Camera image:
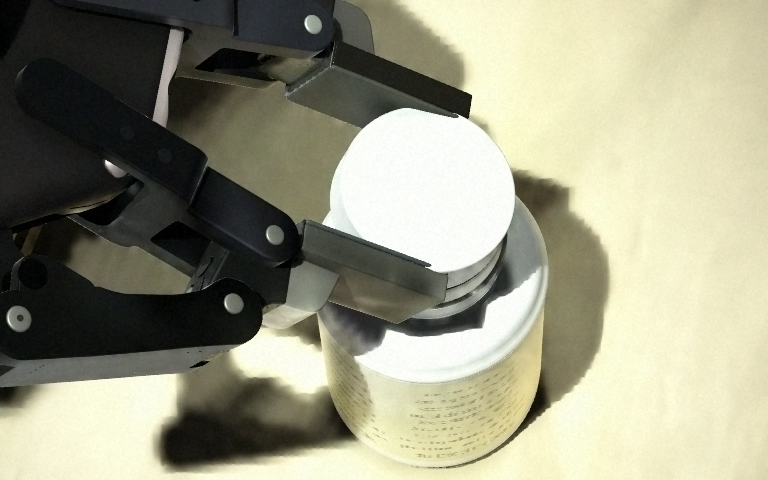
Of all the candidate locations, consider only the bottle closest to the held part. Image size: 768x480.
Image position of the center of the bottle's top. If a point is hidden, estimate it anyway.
(426, 222)

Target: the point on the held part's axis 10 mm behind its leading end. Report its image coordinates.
(427, 189)

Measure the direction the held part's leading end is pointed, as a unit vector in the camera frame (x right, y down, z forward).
[-0.20, 0.36, 0.91]

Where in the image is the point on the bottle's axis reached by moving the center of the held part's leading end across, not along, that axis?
(426, 206)

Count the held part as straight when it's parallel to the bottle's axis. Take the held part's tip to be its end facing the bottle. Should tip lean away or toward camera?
toward

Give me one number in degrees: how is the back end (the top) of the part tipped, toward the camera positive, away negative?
+3°

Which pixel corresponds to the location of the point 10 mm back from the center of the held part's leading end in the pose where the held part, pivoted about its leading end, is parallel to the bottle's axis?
(417, 188)

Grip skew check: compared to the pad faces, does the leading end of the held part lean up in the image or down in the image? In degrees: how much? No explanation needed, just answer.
0°

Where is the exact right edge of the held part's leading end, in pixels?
(505, 210)

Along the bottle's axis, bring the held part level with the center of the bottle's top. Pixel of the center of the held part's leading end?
(418, 222)

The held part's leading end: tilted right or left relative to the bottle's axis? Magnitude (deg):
14° left

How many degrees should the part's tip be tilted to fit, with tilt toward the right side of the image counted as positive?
14°
